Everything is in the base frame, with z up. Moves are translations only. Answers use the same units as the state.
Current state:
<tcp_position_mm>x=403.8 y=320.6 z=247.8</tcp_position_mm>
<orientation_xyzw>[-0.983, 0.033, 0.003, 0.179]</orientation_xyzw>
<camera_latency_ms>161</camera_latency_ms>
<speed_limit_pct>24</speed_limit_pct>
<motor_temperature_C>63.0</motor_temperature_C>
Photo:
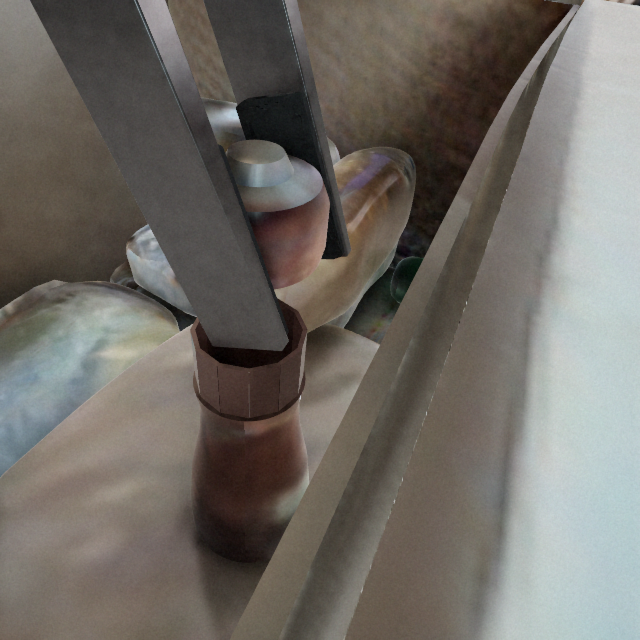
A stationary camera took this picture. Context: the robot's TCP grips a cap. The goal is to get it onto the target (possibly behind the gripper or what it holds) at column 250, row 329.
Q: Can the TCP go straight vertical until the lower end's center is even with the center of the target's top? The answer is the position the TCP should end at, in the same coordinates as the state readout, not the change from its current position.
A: x=403.8 y=320.6 z=229.1
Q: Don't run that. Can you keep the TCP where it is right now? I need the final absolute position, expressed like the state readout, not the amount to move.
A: x=403.8 y=320.6 z=247.8
